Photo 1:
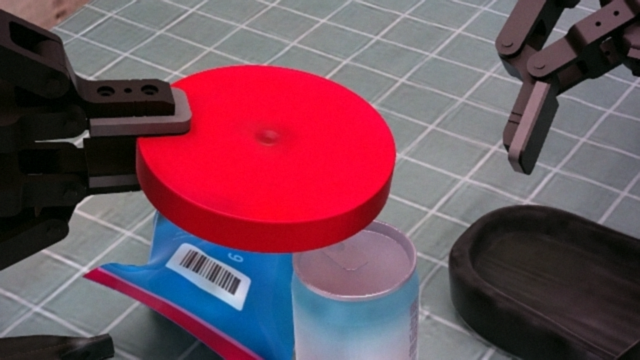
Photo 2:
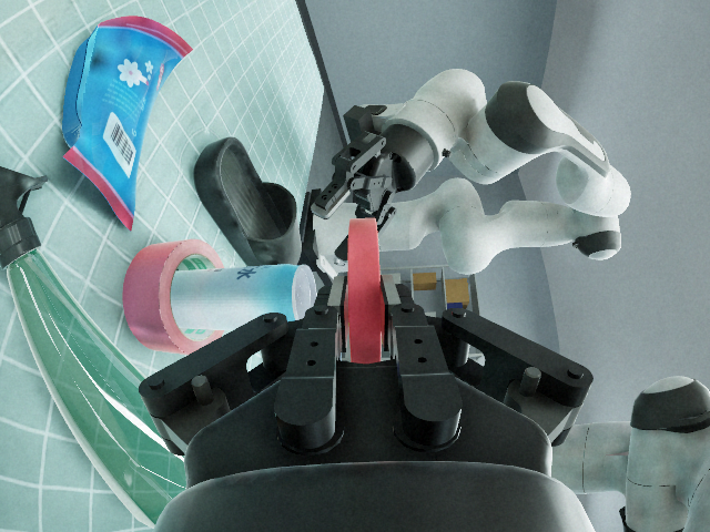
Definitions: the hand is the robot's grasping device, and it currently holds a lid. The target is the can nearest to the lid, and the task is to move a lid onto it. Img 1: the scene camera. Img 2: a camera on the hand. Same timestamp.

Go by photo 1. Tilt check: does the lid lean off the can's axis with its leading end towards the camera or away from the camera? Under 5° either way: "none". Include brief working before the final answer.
Leading end at (264,168)
10 mm back along its center line: (266,147)
If it were straight, that would be at (262,146)
The difference has a component of 0.7 px towards the camera
At about 1.53 px/mm, that's 0.7 / 1.53 = 0.5 mm
Its rear end leans asin(0.5 / 10) = 3° that way, so its leading end points away from the camera
Answer: none

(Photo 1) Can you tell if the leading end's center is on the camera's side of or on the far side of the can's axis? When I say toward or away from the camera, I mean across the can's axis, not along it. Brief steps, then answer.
Photo 1: leading end at (264,168), can at (354,255)
Photo 2: leading end at (352,298), can at (307,297)
Let g be the gap along the axis, d the offset away from photo 1's camera, and s the offset to the right in photo 1
s ≈ -33.3 mm
In photo 1 it looks 33.9 mm out along the axis: 0.77 g + 0.64 d + 0.03 s = 33.9
In photo 2 it looks 1.4 mm across the axis (down is positive): -0.98 d - 0.2 s = 1.4
Solving: g = 40.9 mm, d = 5.4 mm
Answer: Far side

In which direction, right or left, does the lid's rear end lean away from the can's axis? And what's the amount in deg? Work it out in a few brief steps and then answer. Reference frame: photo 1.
Leading end at (264,168)
10 mm back along its center line: (266,147)
If it were straight, that would be at (262,146)
The difference has a component of 3.9 px right
At about 2.66 px/mm, that's 3.9 / 2.66 = 1.5 mm
Its rear end leans asin(1.5 / 10) = 9° that way, so its leading end points left
Answer: Right, 9°

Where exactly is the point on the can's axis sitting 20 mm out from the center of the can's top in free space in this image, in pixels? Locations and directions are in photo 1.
(353,216)

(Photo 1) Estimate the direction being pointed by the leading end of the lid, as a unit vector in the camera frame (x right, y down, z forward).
[-0.11, 0.78, 0.62]

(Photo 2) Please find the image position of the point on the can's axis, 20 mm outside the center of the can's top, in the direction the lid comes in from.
(333,296)

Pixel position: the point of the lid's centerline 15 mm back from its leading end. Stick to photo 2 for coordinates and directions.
(377,297)

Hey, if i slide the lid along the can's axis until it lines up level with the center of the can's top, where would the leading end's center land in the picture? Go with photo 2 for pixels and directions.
(290,300)

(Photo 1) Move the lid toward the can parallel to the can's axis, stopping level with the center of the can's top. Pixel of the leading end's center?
(270,251)

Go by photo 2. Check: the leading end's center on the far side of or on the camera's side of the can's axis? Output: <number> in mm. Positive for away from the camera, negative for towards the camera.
-33.7

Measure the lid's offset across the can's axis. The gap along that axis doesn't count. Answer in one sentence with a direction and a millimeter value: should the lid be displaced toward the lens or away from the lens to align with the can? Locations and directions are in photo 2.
It should be displaced 33.7 mm away from the lens.

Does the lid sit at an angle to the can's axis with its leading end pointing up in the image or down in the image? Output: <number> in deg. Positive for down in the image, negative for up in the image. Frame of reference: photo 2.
-1

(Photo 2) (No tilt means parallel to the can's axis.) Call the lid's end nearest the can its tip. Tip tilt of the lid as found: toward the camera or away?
As found, the tip is tilted 9° toward the camera.

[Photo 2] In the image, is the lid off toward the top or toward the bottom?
Bottom

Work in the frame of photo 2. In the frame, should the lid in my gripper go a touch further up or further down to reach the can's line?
up
